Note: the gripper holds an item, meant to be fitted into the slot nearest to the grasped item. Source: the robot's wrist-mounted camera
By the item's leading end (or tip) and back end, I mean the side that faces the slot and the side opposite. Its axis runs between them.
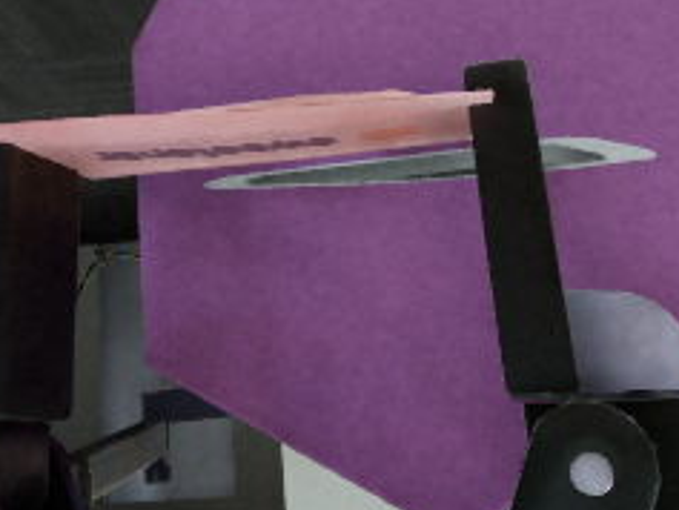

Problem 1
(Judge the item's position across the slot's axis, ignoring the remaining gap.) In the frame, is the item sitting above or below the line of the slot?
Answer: Below
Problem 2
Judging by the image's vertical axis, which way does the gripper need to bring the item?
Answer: Up
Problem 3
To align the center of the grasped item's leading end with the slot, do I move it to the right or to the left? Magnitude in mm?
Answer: right, 18 mm
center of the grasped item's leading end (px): x=277, y=160
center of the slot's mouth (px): x=416, y=169
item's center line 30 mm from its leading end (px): x=218, y=117
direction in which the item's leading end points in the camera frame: [0.27, 0.23, 0.94]
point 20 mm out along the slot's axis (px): x=405, y=151
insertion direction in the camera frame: [0.26, 0.21, 0.94]
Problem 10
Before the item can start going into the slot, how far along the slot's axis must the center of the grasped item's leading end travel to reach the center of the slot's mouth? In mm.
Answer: Hard to tell from nearly end-on: roughly 17 to 35 mm. A look from the side would help.
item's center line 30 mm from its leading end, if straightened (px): x=219, y=120
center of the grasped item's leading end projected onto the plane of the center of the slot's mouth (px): x=317, y=188
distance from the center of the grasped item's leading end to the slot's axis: 18 mm
